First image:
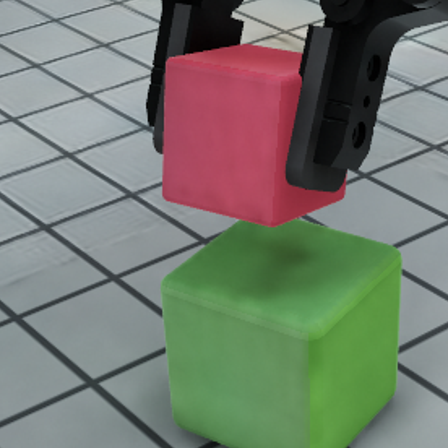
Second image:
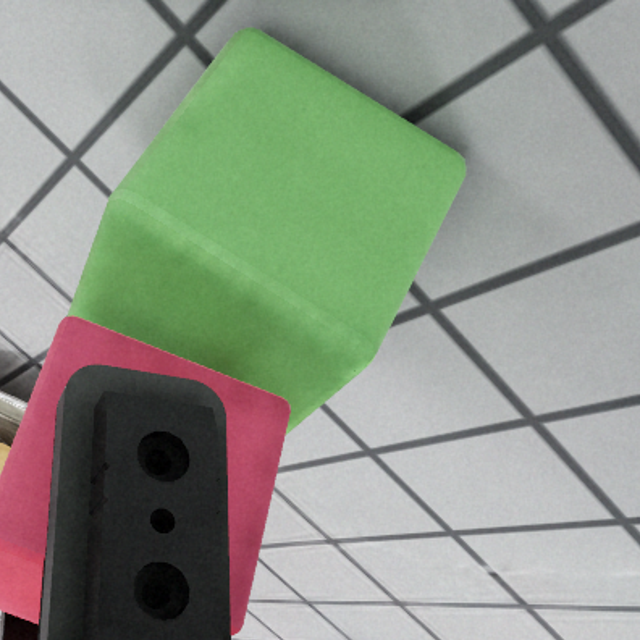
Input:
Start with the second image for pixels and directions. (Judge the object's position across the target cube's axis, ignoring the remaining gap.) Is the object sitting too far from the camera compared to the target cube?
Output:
No
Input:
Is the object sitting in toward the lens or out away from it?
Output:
in
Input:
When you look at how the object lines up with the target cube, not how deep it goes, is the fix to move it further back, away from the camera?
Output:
Yes
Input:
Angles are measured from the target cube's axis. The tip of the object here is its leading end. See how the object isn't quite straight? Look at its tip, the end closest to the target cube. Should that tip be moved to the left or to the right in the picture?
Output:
Right
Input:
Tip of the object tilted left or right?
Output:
Left
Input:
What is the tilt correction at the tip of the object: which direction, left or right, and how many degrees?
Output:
Right, 13.0°
